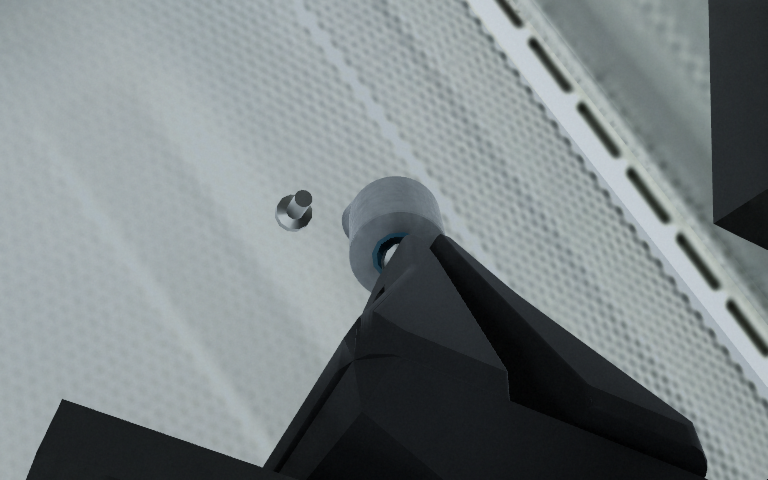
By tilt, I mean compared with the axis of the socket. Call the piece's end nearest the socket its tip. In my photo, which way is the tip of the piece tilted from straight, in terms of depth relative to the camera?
Away from the camera
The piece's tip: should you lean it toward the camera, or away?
toward
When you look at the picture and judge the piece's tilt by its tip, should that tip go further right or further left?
The tip should go further right.
